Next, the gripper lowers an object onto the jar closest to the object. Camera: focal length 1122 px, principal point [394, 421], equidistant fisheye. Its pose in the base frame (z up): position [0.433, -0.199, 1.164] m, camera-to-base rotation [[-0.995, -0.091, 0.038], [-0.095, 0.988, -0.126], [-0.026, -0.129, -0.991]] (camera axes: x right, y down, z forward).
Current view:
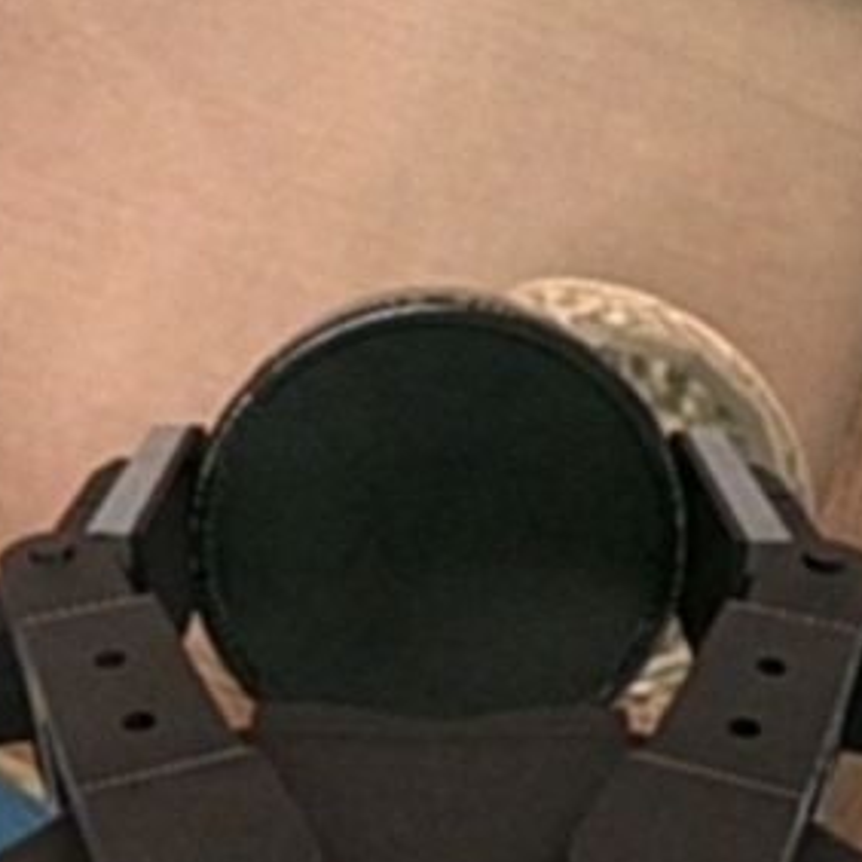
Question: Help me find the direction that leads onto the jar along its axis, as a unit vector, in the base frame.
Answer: [0.00, 0.00, -1.00]
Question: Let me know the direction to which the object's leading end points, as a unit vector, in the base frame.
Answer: [0.04, -0.33, -0.94]
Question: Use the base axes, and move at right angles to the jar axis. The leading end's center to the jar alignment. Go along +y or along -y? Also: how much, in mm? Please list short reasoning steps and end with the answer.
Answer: Move right ≈ 29.6 mm, along [-1.00, -0.10, 0.00]
Move down in the image ≈ -2.8 mm, along [-0.10, 1.00, 0.00]
y: 29.6 × -0.1 + -2.8 × 1.0 = -5.8 mm
Answer: 5.8 mm -y
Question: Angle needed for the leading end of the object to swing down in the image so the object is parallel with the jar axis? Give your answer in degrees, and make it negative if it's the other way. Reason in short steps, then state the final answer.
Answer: Leading end at [435, 518]
10 mm back along its center line: [436, 540]
If it were straight, that would be at [436, 515]
The difference has a component of 25.1 px down in the image
At about 7.54 px/mm, that's 25.1 / 7.54 = 3.3 mm
Its tail end leans asin(3.3 / 10) = 19° that way, so its leading end points up in the image
Answer: 19
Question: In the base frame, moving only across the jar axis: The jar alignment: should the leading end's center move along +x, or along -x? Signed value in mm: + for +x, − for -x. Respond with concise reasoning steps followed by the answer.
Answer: Move right ≈ 29.6 mm, along [-1.00, -0.10, 0.00]
Move down in the image ≈ -2.8 mm, along [-0.10, 1.00, 0.00]
x: 29.6 × -1.0 + -2.8 × -0.1 = -29.3 mm
Answer: -29.3
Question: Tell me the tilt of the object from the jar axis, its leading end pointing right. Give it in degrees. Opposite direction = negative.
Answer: 0
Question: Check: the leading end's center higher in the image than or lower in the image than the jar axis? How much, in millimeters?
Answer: 2.8 mm lower
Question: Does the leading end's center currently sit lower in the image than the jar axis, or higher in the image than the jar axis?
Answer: Lower
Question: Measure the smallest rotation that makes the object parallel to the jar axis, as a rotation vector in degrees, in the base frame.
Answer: [19, 2, 0]
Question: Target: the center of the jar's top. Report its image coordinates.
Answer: [620, 504]
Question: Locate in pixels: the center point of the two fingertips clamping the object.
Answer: [437, 494]
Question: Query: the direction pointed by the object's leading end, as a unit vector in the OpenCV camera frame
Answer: [0.02, -0.21, 0.98]
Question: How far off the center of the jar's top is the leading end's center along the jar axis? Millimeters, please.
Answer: Hard to tell when looking along the axis: probably 12 to 31 mm. A look from the side would settle it.
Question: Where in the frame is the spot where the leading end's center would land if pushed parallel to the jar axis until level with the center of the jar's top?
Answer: [434, 523]
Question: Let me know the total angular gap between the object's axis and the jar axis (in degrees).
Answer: 19
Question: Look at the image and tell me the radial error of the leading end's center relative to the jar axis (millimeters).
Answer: 29.8
